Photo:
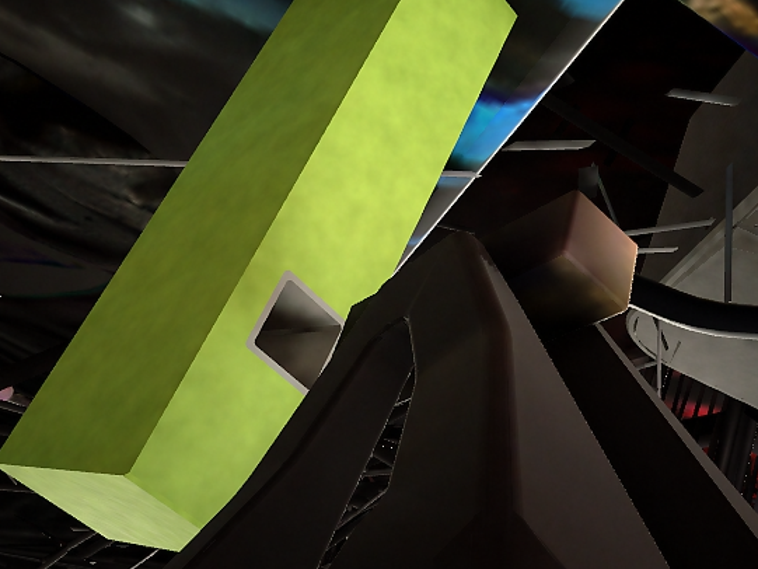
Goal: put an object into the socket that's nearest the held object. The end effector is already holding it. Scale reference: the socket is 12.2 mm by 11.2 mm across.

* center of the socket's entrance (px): [299, 334]
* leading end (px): [368, 356]
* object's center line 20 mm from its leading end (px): [473, 307]
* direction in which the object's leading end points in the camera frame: [-0.65, 0.40, 0.65]
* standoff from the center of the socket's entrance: 14 mm
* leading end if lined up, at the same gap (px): [365, 330]
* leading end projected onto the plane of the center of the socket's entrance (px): [303, 359]
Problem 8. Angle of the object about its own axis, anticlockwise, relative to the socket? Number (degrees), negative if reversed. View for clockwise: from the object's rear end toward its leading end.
-2
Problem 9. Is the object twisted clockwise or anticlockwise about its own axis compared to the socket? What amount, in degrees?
clockwise, 2°
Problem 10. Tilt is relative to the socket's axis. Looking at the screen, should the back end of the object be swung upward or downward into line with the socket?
downward
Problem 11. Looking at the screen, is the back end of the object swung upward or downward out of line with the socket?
upward
